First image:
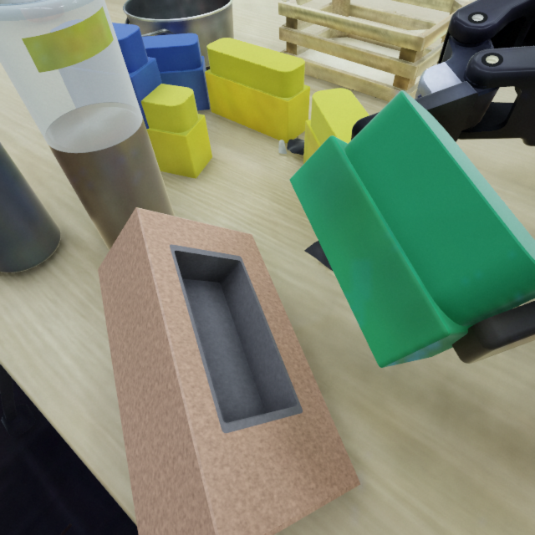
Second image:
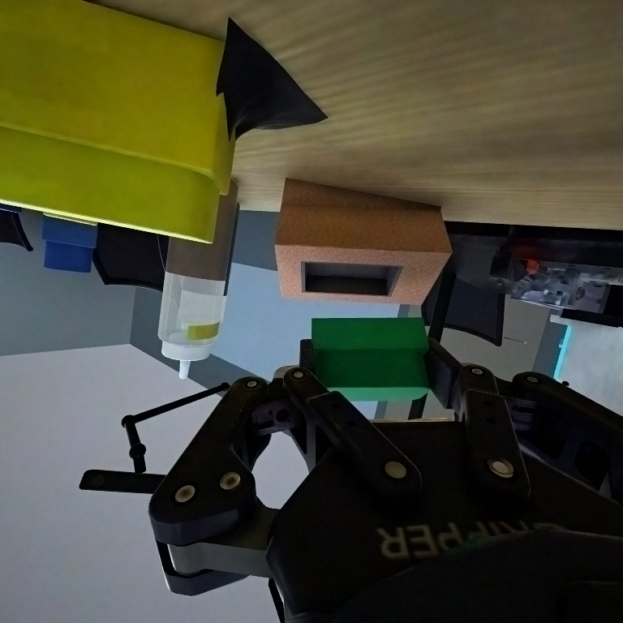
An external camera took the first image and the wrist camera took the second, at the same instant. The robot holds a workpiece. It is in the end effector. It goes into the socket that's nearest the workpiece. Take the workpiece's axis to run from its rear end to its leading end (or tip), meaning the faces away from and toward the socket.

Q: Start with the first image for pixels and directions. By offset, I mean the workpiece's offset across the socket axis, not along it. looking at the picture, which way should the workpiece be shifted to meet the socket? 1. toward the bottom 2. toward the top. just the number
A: 2

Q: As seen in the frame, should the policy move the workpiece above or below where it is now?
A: Above

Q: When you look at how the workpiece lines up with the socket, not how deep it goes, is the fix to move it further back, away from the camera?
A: No

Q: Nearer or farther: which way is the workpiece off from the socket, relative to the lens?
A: Farther

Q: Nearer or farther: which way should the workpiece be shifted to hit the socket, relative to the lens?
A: Nearer

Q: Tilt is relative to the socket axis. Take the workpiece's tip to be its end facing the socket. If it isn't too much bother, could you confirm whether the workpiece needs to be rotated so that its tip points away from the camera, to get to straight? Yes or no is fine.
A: No

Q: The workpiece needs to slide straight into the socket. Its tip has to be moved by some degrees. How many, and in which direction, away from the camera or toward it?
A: 3 degrees, toward the camera.

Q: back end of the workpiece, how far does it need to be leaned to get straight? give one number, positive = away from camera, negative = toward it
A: +3°

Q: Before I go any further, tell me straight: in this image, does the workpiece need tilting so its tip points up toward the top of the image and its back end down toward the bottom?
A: No

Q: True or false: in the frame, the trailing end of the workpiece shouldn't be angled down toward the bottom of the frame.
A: True
